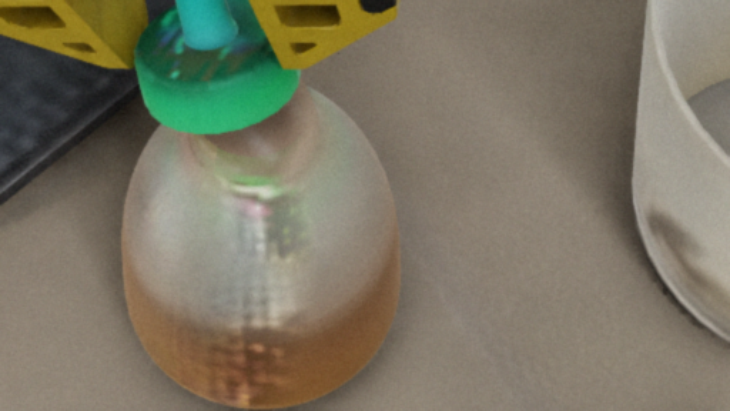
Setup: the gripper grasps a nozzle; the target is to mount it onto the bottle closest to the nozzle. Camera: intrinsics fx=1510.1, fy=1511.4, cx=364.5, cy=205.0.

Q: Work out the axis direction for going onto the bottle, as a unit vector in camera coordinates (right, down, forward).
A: [-0.02, 0.48, 0.87]

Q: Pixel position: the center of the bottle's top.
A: [252, 105]

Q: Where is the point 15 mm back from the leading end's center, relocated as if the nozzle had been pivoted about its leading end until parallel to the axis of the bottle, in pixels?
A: [218, 41]

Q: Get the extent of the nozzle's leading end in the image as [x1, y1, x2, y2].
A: [144, 36, 301, 137]

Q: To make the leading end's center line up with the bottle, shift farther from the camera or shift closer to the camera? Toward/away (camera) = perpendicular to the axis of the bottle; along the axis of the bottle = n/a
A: closer

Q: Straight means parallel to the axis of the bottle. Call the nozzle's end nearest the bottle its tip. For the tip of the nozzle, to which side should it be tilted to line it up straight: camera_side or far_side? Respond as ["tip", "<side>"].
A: ["tip", "far_side"]

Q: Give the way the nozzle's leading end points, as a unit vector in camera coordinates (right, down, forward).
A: [0.12, 0.73, 0.68]

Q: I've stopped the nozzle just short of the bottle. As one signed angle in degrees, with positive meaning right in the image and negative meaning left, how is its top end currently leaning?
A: -6°

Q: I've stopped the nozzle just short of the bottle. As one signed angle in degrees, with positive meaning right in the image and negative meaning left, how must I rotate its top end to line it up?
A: 6°

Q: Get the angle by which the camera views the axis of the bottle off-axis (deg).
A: 33°

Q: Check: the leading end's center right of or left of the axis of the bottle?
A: left

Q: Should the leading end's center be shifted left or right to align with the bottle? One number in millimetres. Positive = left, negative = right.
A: -5.6

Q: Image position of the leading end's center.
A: [222, 85]

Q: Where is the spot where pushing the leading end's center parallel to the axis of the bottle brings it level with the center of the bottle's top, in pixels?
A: [224, 101]

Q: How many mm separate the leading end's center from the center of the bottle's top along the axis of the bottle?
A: 6.1 mm

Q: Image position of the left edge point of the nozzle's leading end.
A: [144, 98]

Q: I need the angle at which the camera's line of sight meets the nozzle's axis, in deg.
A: 53°

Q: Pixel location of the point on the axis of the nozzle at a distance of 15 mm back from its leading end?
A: [208, 24]
